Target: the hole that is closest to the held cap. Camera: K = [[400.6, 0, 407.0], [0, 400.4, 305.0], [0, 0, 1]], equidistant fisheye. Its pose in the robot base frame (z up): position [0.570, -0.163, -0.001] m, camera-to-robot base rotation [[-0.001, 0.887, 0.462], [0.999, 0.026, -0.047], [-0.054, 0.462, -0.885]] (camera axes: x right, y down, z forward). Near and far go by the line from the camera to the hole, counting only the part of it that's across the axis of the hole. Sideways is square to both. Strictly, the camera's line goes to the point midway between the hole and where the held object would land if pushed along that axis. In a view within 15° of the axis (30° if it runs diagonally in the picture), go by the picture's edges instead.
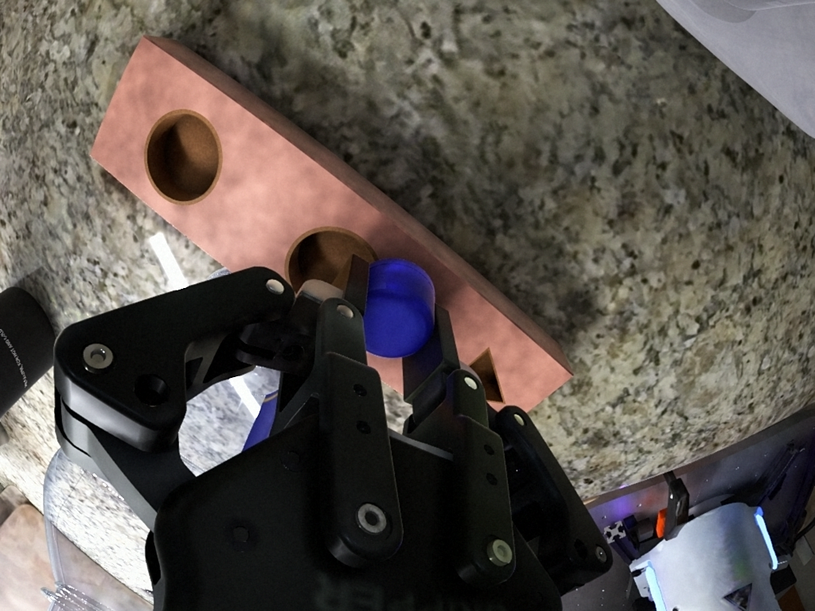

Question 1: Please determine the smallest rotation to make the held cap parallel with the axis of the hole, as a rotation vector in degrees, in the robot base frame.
[0, -6, 0]
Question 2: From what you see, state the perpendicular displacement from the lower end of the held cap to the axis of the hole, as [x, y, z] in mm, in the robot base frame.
[-5.4, -24.6, 0.0]
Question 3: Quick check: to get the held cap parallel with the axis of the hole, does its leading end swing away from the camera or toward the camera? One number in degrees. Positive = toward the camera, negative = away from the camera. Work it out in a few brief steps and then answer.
Leading end at (393,294)
20 mm back along its center line: (389,325)
If it were straight, that would be at (388,320)
The difference has a component of 5.2 px away from the camera
At about 2.58 px/mm, that's 5.2 / 2.58 = 2.0 mm
Its rear end leans asin(2.0 / 20) = 6° that way, so its leading end points toward the camera
Answer: -6
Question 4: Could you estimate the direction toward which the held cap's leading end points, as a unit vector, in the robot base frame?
[-0.11, -0.01, -0.99]
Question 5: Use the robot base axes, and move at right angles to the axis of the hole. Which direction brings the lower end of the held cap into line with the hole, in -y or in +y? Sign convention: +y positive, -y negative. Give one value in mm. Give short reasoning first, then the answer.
Move right ≈ -24.9 mm, along [0.36, 0.93, 0.00]
Move away from the camera ≈ 3.9 mm, along [0.93, -0.36, 0.00]
y: -24.9 × 0.93 + 3.9 × -0.36 = -24.6 mm
Answer: -24.6
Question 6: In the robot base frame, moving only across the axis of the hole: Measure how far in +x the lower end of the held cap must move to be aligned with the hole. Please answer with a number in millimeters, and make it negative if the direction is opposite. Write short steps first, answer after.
Move right ≈ -24.9 mm, along [0.36, 0.93, 0.00]
Move away from the camera ≈ 3.9 mm, along [0.93, -0.36, 0.00]
x: -24.9 × 0.36 + 3.9 × 0.93 = -5.3 mm
Answer: -5.3
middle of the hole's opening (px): (332,275)
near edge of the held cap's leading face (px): (408,260)
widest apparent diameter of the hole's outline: 91 px
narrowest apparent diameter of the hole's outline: 82 px
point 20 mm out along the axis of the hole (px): (319,297)
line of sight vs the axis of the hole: 27 degrees
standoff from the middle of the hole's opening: 4.6 mm
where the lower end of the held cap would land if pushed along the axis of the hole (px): (394,288)
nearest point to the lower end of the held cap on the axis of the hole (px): (329,279)
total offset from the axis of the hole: 25.2 mm
